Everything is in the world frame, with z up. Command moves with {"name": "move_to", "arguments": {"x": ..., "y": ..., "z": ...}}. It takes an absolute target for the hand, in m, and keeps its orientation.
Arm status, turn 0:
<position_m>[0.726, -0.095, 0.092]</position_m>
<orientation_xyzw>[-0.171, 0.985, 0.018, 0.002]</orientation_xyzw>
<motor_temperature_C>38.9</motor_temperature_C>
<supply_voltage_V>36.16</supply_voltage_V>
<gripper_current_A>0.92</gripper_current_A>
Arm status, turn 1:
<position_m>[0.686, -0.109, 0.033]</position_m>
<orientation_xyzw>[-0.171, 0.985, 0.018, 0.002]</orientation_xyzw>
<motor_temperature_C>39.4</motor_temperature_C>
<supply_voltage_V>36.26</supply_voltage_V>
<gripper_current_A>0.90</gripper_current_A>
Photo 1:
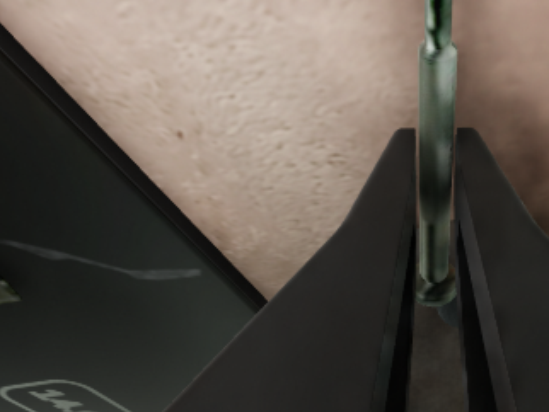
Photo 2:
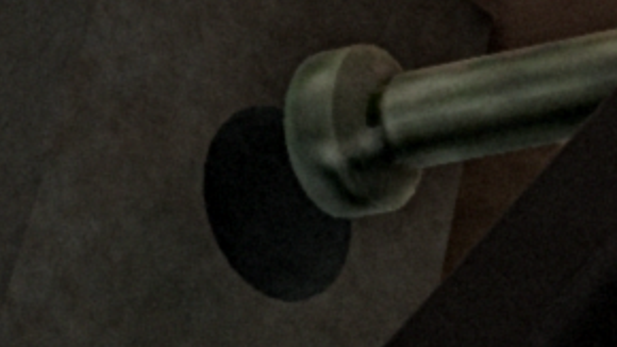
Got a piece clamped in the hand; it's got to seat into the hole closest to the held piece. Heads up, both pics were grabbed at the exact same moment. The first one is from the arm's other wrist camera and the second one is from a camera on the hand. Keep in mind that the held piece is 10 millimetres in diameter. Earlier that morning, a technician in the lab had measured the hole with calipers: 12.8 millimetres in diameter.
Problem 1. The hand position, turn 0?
[0.726, -0.095, 0.092]
